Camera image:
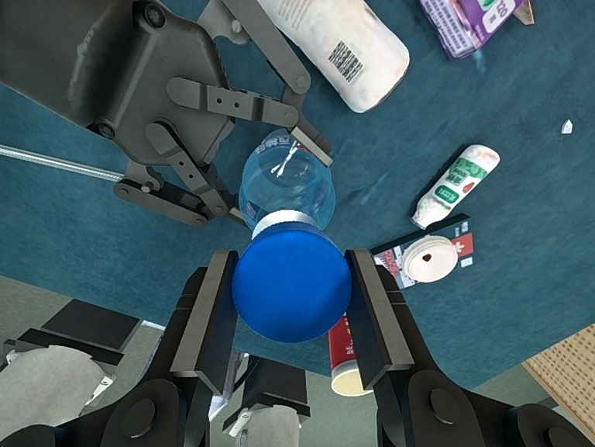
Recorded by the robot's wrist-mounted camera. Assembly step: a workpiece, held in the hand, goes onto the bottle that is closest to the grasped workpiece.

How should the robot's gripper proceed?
Swing the workpiece's rear end 19° to the far side, pivoting on its leading end. Shift the workpiece 0.002 m left and 0.003 m to the near side. Then push it straight on.
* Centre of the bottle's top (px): [287, 242]
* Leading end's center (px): [291, 268]
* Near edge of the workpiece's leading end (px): [290, 220]
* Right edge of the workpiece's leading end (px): [339, 267]
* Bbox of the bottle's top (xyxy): [252, 209, 323, 269]
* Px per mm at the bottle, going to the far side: 1.8
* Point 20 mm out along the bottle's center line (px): [287, 270]
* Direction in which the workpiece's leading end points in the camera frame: [-0.05, -0.16, 0.99]
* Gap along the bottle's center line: 0.014 m
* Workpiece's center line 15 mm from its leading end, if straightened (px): [292, 295]
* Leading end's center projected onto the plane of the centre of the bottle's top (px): [291, 248]
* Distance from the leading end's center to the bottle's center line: 0.004 m
